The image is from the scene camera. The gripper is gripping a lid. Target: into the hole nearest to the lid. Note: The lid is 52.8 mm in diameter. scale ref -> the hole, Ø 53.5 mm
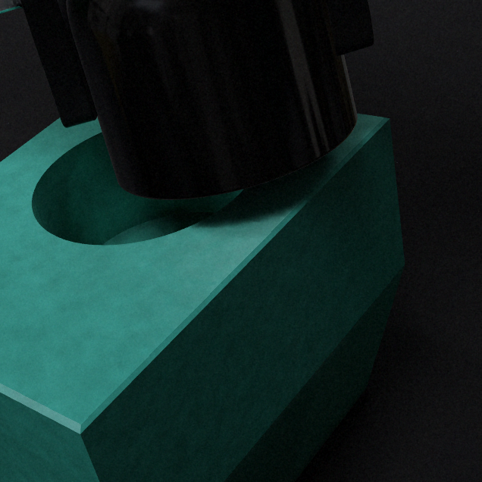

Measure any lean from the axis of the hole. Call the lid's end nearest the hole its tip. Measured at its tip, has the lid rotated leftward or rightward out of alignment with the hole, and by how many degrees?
Rightward, 2°

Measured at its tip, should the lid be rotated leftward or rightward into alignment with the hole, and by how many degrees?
Leftward, 2°

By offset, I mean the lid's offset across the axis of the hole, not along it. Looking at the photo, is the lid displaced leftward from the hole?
No

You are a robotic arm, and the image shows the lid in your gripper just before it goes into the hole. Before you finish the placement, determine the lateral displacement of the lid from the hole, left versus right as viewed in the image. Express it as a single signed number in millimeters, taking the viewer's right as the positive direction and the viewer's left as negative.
+21 mm

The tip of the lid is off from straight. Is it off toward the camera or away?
toward

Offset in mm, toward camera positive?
8 mm

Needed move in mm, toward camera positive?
-8 mm
